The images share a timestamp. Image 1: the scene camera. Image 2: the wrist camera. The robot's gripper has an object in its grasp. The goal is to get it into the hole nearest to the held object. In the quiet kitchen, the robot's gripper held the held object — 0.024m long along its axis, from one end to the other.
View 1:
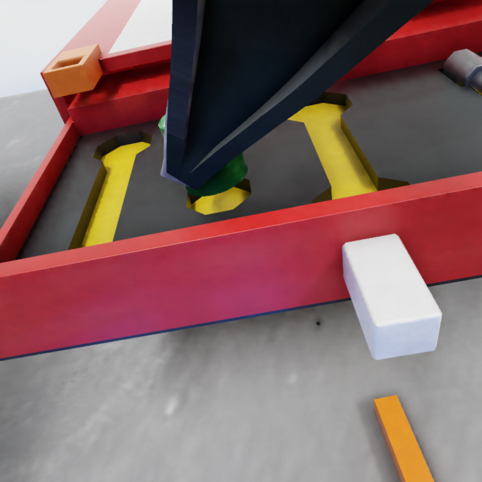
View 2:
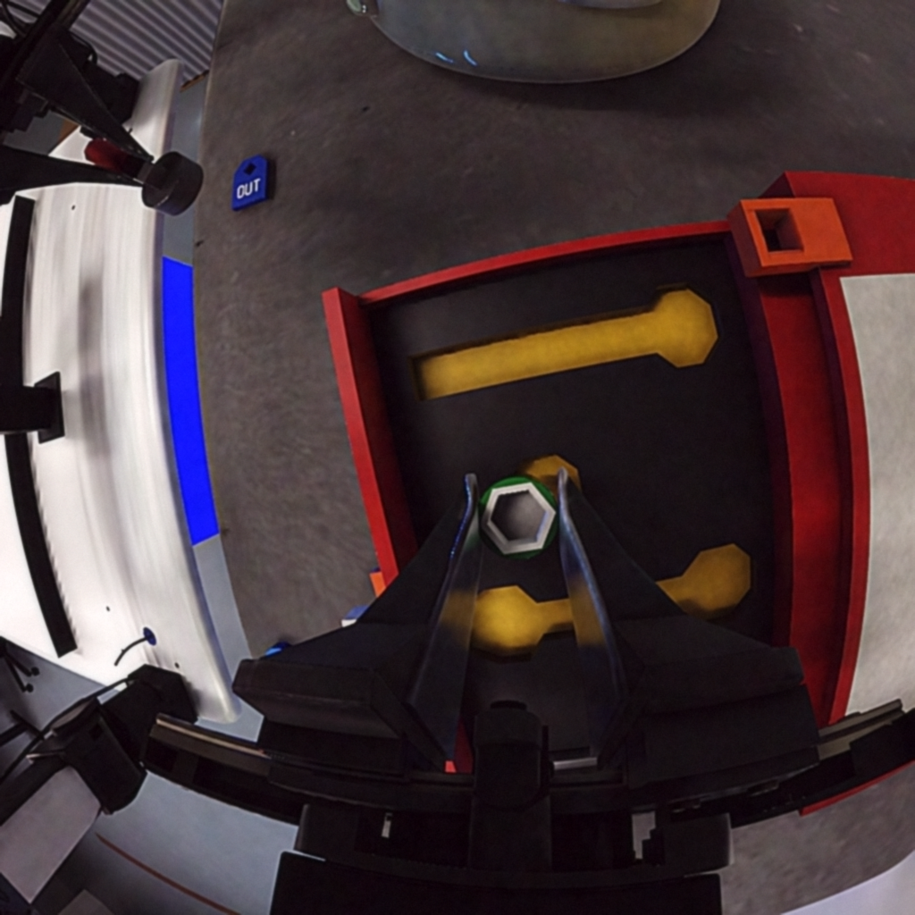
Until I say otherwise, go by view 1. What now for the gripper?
Swing the object's rear end 6° right and 3° toward the camera, pivoting on its leading end. Shift the object 0.8 mm left and 8.4 mm away from the camera. Then slide it straight in.
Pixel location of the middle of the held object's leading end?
(216, 178)
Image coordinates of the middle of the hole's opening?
(218, 193)
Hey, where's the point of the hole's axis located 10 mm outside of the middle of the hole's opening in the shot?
(212, 170)
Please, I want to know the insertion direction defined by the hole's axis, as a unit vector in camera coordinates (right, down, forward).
[0.19, 0.75, 0.63]
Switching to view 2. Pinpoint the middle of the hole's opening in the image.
(544, 491)
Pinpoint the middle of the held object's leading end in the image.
(519, 508)
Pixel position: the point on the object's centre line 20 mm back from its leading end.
(517, 516)
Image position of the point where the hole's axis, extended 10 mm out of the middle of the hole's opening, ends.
(544, 497)
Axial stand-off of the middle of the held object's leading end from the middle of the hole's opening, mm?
11.3 mm
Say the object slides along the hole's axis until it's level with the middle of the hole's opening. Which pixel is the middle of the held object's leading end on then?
(521, 500)
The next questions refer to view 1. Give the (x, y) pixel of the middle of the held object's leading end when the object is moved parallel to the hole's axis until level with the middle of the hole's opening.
(223, 204)
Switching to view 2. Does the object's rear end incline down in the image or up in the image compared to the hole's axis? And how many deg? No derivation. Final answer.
up, 6°
